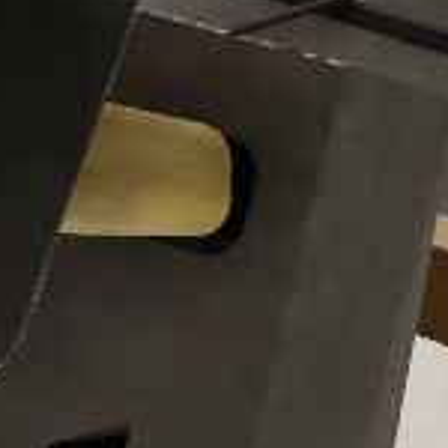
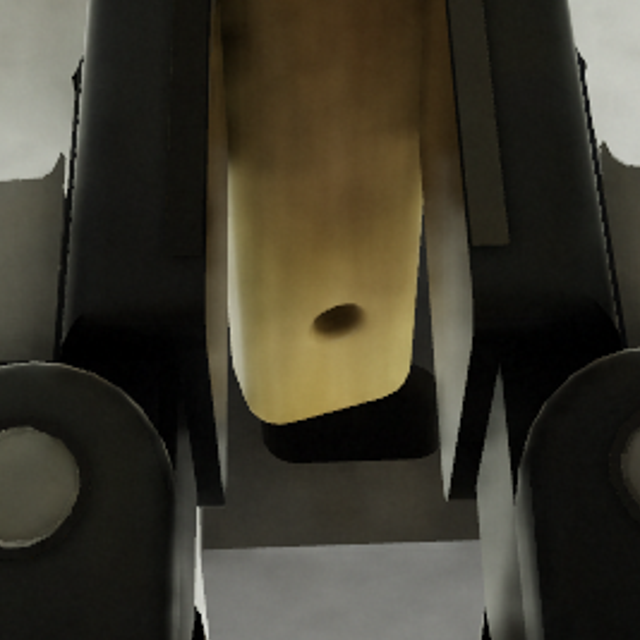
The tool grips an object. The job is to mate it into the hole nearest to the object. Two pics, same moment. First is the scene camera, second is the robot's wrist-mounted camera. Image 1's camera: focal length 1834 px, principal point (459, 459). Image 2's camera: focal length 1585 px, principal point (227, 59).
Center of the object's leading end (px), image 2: (321, 381)
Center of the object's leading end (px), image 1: (162, 182)
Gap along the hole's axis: 4.7 mm
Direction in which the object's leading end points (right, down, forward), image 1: [0.32, -0.07, 0.94]
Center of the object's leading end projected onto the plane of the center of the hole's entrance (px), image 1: (192, 186)
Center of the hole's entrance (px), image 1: (163, 180)
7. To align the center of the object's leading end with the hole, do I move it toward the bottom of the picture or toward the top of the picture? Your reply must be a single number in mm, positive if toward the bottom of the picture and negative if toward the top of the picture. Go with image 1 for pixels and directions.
-0.2
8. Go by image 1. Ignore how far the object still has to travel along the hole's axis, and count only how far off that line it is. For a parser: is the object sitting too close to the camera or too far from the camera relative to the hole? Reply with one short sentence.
It is too close to the camera.
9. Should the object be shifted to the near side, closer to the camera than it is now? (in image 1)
No
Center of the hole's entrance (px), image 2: (352, 411)
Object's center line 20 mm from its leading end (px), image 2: (321, 217)
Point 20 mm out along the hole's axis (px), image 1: (14, 159)
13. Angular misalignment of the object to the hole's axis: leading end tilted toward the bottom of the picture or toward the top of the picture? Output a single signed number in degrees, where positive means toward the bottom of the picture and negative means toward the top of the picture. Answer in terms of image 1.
0
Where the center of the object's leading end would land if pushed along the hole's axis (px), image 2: (321, 414)
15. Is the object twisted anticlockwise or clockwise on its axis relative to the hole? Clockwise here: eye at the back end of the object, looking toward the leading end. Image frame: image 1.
Anticlockwise
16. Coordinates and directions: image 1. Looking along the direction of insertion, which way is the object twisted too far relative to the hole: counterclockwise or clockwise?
counterclockwise
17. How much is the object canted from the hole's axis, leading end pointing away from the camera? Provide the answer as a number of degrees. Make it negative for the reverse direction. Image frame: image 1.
0
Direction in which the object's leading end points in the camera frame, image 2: [0.04, 0.71, 0.70]
